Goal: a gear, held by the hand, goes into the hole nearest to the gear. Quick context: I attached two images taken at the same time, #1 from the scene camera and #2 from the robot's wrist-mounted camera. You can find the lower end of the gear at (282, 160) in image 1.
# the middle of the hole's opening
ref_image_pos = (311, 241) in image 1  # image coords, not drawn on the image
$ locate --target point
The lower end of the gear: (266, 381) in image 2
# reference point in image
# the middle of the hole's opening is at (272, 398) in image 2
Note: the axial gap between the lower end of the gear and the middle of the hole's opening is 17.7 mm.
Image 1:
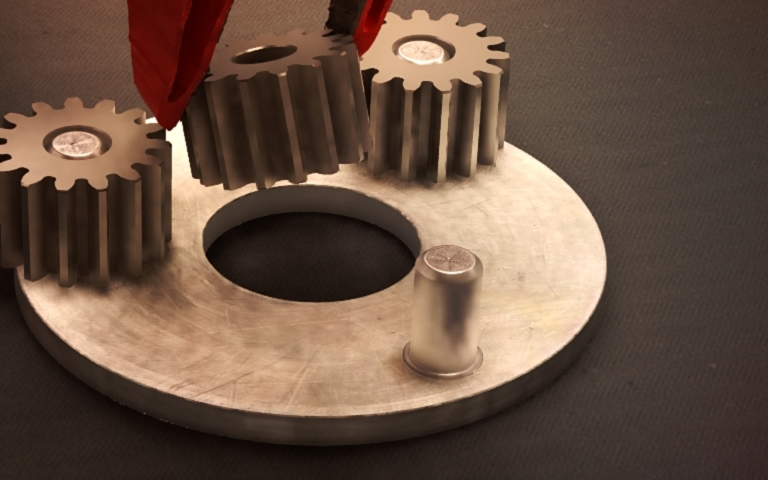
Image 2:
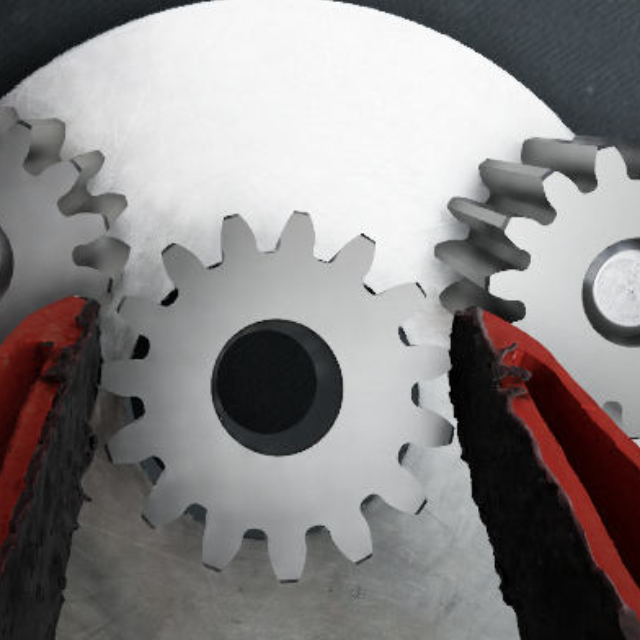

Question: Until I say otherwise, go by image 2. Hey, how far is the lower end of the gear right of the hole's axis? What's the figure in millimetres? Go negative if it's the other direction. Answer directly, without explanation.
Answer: -0.3
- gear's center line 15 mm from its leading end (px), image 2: (272, 383)
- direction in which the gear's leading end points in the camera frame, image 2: [0.00, 0.24, 0.97]
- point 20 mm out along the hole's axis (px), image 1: (314, 167)
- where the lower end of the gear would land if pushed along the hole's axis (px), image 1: (281, 226)
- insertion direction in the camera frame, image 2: [-0.03, -0.08, 1.00]
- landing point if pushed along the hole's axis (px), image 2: (258, 345)
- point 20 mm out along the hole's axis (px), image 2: (283, 448)

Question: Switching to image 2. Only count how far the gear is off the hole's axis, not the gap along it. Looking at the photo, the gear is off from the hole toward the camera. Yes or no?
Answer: Yes

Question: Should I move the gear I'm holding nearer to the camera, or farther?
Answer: I should move it farther.

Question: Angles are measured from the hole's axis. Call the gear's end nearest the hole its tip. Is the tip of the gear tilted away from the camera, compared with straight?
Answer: Yes

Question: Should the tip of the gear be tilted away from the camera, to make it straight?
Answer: No

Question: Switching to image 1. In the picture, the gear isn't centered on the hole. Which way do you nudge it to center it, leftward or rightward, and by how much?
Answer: Rightward, 7.2 mm

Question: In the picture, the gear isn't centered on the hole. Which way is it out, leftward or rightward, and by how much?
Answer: Leftward, 7.2 mm
